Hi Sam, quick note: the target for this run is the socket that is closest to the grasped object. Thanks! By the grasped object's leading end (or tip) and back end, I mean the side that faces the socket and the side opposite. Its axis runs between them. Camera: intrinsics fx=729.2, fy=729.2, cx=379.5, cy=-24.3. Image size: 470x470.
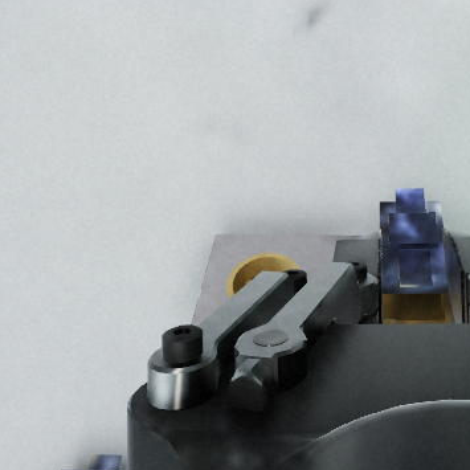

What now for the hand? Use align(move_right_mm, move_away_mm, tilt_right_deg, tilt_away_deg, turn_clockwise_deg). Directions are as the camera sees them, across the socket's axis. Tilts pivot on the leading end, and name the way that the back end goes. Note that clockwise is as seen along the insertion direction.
align(-0.1, 2.4, -1, 6, 2)
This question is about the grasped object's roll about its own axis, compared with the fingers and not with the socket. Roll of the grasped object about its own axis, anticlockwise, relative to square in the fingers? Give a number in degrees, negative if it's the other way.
1
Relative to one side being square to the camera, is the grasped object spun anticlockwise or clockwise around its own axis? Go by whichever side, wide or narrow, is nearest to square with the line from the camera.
anticlockwise
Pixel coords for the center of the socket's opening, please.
(410,283)
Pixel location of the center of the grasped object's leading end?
(411,255)
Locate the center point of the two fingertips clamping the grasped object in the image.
(411,236)
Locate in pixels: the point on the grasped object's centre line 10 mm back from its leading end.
(412,233)
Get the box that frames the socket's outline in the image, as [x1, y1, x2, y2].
[378, 249, 445, 320]
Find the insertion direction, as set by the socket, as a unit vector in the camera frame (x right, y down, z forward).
[-0.01, 0.90, 0.44]
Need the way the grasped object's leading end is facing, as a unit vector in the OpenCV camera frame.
[-0.01, 0.85, 0.53]
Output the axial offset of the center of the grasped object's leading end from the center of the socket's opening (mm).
14.4
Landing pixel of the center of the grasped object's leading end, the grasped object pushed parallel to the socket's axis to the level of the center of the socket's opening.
(410,289)
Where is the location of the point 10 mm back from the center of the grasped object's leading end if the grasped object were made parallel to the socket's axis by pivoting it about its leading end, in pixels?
(412,230)
